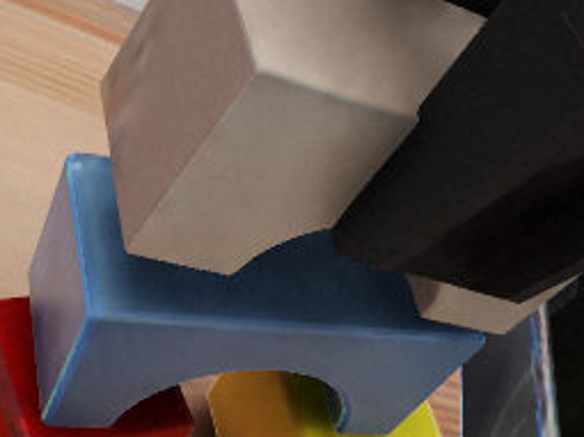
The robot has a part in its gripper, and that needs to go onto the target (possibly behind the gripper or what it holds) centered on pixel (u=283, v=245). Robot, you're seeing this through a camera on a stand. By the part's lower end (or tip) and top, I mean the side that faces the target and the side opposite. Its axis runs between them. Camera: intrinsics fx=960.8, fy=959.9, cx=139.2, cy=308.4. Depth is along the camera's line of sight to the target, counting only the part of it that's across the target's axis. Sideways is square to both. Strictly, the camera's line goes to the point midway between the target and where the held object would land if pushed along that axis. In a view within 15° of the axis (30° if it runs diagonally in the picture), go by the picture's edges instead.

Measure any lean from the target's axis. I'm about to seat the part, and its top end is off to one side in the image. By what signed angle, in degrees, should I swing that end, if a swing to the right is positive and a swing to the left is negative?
-7°
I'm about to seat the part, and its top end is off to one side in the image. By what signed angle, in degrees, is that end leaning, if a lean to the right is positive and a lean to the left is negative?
7°
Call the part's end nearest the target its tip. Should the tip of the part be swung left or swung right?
It should be swung right.
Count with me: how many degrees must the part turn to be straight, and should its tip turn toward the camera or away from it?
6 degrees, away from the camera.
